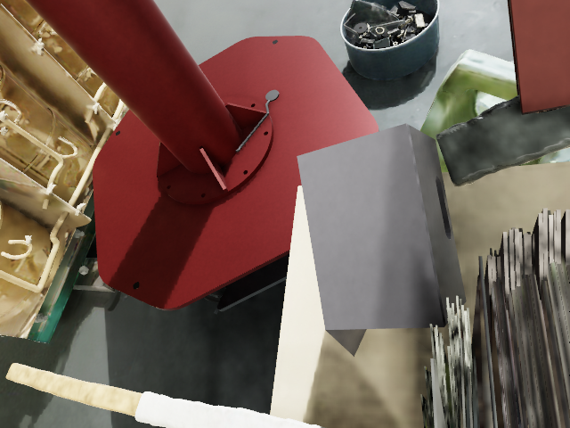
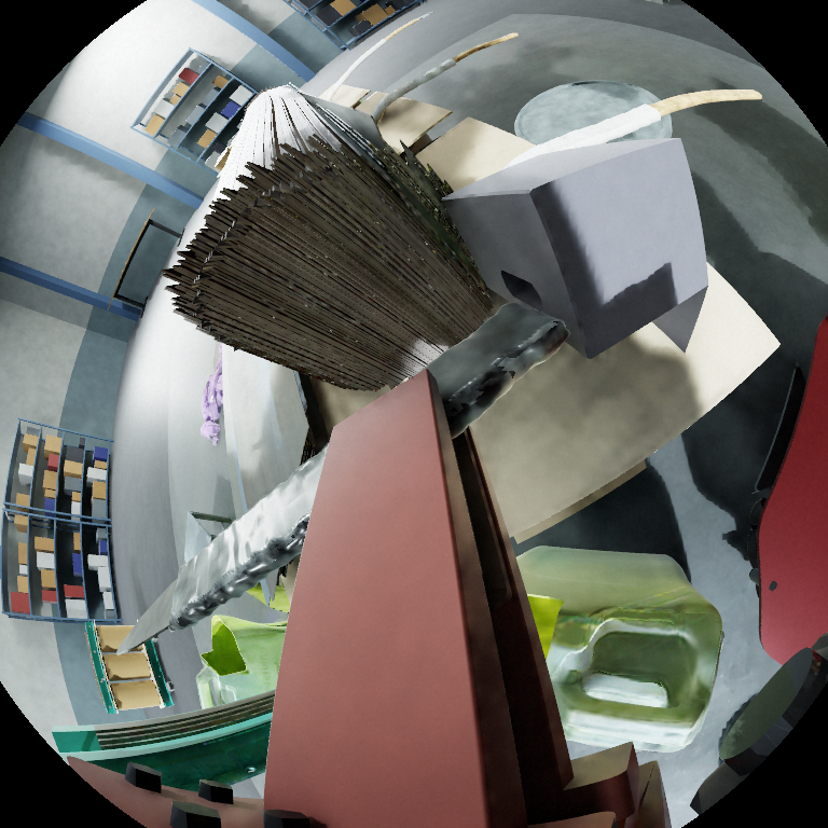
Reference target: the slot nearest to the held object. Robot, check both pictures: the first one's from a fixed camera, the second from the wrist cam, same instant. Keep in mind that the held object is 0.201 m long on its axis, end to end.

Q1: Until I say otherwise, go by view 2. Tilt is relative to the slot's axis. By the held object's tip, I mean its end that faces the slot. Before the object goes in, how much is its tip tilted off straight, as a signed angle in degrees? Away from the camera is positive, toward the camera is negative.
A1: +7°
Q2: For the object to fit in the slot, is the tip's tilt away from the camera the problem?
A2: Yes
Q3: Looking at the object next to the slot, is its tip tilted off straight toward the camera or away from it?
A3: Its tip is tilted off away from the camera.
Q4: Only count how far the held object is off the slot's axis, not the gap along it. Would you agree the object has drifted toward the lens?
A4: Yes
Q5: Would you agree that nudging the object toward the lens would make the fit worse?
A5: Yes
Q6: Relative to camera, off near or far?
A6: Near
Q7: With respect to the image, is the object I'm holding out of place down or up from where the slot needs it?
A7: down
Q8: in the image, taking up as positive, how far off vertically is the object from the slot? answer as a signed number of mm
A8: -8 mm
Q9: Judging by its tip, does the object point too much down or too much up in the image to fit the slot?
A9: up
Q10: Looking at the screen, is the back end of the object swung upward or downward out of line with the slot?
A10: downward
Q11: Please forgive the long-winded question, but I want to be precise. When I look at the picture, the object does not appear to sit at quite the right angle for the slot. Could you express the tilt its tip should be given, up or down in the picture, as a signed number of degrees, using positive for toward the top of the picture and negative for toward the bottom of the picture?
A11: -8°
